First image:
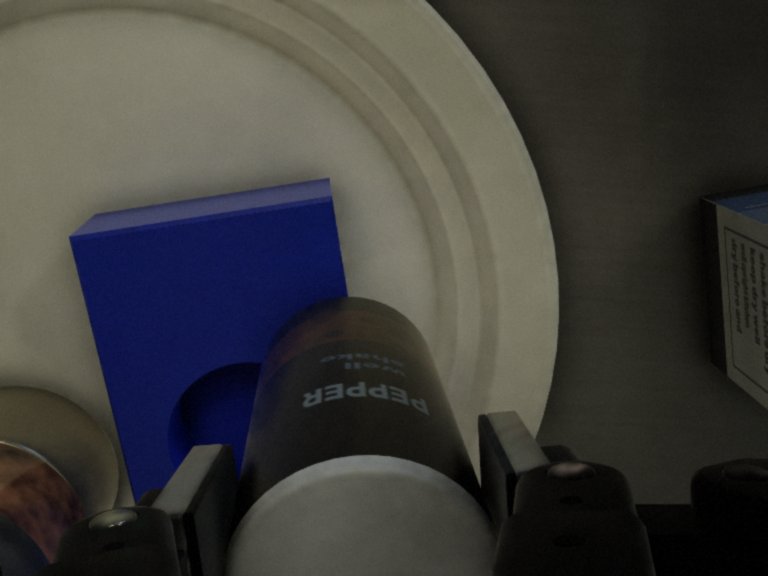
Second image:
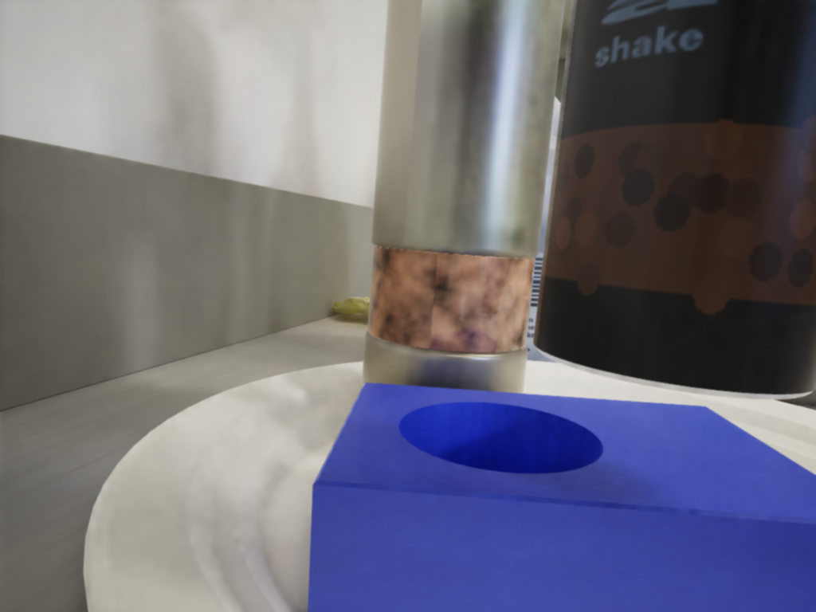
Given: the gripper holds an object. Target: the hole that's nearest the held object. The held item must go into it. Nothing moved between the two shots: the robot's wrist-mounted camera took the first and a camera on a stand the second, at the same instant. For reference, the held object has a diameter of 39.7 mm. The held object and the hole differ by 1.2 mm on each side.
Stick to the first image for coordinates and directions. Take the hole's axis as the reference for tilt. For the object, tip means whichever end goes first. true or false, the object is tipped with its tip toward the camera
false
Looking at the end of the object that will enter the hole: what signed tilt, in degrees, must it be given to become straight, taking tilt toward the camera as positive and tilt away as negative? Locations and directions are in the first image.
2°
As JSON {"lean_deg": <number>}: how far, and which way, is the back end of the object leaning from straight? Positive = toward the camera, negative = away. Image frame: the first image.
{"lean_deg": 2}
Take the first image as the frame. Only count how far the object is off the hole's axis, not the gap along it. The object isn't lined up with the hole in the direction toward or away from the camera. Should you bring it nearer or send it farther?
Farther
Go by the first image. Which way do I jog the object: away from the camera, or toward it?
away
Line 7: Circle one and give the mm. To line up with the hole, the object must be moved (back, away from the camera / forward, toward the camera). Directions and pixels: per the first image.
Back, away from the camera, 25.9 mm
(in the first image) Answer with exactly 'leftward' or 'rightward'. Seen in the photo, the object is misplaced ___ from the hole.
rightward
